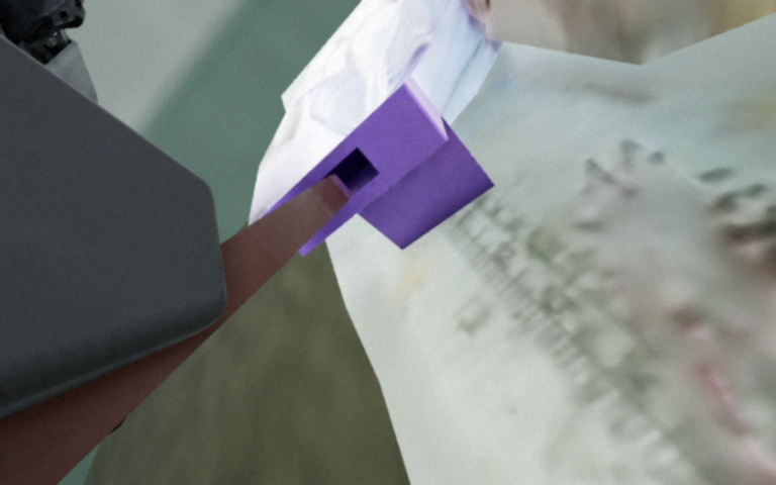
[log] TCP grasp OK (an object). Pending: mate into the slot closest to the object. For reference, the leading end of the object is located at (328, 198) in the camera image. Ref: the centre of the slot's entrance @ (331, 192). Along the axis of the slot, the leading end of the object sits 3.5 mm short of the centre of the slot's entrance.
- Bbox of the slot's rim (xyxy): [287, 147, 379, 231]
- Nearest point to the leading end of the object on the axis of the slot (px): (327, 197)
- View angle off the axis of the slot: 24 degrees
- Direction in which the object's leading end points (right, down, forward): [0.23, -0.43, 0.87]

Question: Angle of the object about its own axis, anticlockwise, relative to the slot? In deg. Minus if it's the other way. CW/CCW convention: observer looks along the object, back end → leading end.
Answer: 0

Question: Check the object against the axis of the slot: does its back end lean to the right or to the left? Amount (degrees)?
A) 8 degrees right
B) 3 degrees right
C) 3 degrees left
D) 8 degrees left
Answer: D

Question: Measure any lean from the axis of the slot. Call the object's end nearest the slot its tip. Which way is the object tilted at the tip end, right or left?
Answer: Right

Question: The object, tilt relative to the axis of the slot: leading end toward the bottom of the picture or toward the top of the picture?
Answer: Down
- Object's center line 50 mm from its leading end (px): (133, 357)
